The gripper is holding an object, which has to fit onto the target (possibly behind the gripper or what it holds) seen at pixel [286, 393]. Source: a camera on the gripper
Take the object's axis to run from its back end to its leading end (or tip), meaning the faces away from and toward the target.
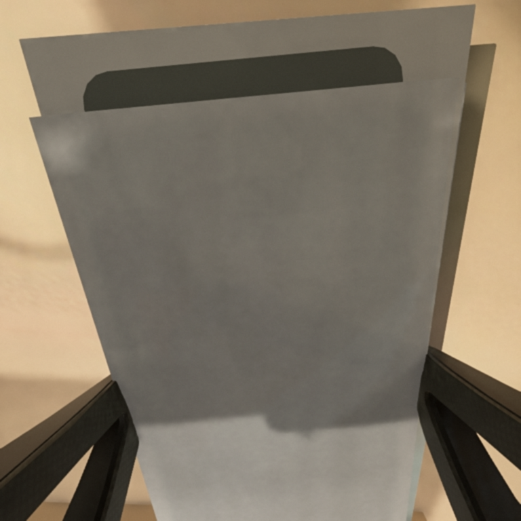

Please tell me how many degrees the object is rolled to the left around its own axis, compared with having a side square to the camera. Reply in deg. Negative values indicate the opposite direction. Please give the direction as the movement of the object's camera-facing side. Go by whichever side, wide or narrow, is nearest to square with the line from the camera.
-1
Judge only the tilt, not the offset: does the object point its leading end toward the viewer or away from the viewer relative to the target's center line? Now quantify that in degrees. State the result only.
Away, 1 degree
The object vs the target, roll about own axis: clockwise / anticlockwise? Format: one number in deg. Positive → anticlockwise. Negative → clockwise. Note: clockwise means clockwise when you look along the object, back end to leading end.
0
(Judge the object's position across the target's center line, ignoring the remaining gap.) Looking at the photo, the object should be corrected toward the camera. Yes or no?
No
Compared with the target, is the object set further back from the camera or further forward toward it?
Further forward
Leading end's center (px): (274, 396)
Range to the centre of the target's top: 10.7 cm
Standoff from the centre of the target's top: 5.1 mm
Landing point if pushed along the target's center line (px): (273, 383)
